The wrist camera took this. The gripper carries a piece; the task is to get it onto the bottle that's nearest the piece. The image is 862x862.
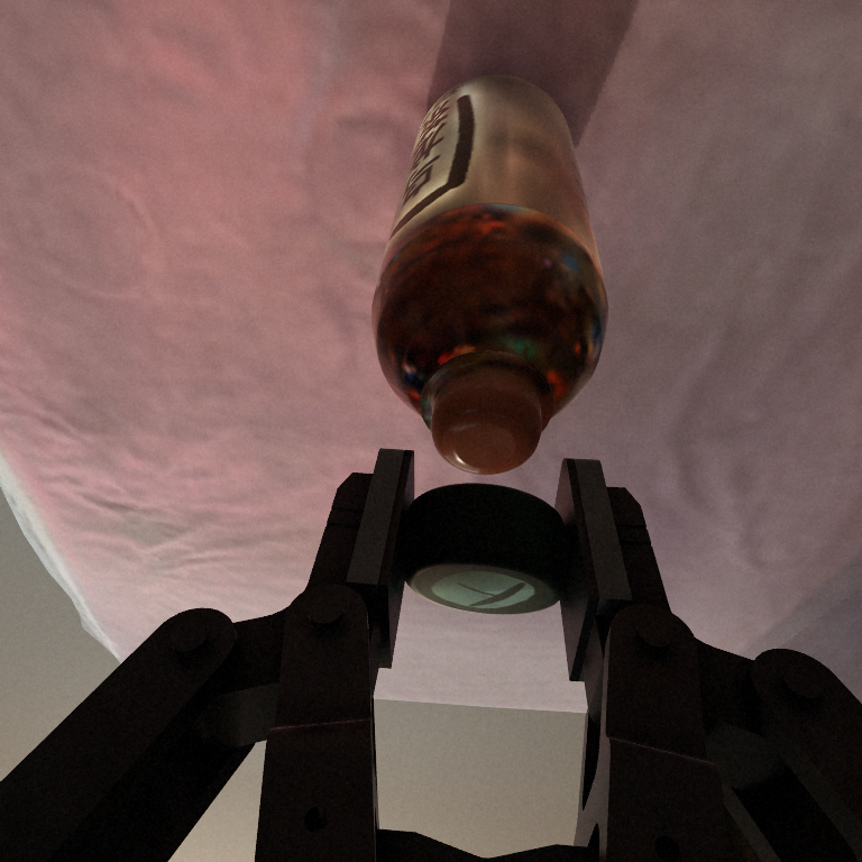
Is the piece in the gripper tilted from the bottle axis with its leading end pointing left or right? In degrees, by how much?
2° right
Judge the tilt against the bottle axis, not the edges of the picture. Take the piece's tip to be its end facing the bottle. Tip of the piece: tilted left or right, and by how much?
Right by 2°
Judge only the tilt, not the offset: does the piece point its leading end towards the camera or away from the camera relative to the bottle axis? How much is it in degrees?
15° towards
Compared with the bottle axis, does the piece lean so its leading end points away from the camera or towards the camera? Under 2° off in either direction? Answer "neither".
Towards
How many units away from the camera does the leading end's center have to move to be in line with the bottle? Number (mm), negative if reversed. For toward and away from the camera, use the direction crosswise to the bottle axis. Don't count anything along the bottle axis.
+4.1
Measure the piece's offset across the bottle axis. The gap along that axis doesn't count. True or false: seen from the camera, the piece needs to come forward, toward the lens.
False
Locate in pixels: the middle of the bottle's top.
(486,447)
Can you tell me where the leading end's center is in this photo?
(485,515)
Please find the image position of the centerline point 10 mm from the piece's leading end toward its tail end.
(482,562)
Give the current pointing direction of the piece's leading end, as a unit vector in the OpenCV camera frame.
[0.09, -0.84, 0.54]
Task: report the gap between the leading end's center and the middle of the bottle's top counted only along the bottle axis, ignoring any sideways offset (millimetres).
23.9
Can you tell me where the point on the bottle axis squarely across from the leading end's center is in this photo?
(486,528)
